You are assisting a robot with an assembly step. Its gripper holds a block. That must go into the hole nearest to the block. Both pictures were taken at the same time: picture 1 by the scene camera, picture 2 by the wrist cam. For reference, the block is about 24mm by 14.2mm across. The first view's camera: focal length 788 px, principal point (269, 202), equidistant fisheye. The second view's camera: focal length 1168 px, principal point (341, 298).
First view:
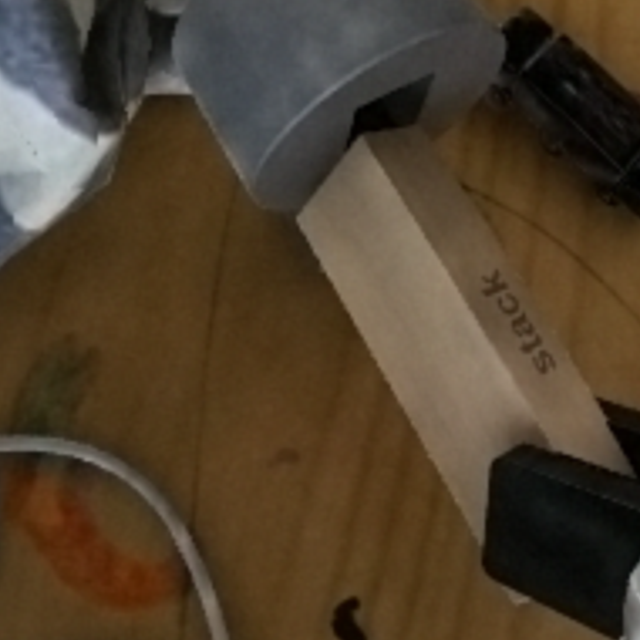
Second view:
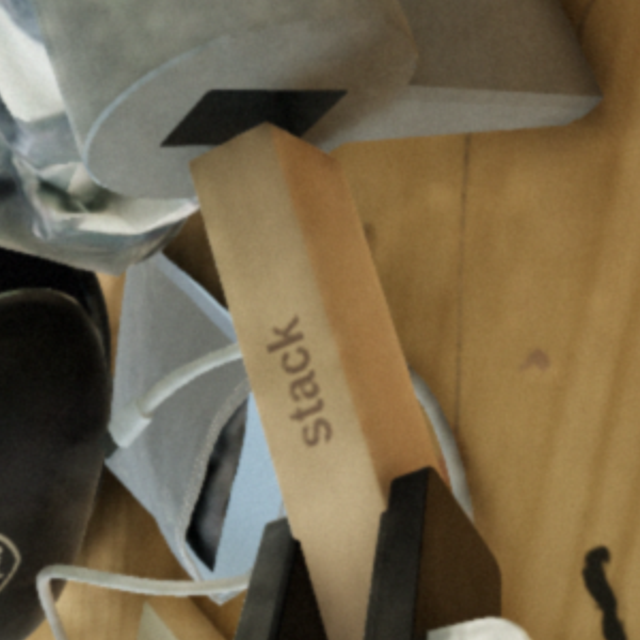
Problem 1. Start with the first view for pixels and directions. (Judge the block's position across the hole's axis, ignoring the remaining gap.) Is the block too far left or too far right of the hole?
left
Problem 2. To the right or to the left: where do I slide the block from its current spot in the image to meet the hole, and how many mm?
To the right, 8.3 mm
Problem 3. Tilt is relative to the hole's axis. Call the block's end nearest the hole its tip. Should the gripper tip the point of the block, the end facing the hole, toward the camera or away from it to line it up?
Toward the camera
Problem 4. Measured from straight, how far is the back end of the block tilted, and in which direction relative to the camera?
4°, toward the camera
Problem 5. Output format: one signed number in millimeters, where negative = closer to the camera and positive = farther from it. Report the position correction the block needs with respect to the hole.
-2.4
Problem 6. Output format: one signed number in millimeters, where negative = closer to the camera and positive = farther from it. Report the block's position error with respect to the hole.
2.4
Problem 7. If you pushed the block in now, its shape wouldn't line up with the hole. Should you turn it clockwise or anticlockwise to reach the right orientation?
Turn it anticlockwise.
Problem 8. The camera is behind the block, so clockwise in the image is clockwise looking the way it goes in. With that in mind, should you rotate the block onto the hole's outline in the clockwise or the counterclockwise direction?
Rotate it in the counterclockwise direction.
